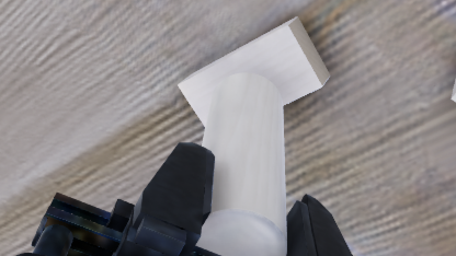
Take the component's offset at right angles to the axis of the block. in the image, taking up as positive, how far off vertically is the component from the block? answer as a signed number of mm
-3 mm
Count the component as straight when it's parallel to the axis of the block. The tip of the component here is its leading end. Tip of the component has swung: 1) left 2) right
1
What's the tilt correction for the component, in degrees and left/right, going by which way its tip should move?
18° right
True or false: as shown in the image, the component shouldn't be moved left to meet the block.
False
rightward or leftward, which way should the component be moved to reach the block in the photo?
leftward
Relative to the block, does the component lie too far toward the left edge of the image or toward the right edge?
It lies too far toward the right edge.
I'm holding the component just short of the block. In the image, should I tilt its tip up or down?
Down
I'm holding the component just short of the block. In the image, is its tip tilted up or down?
Up
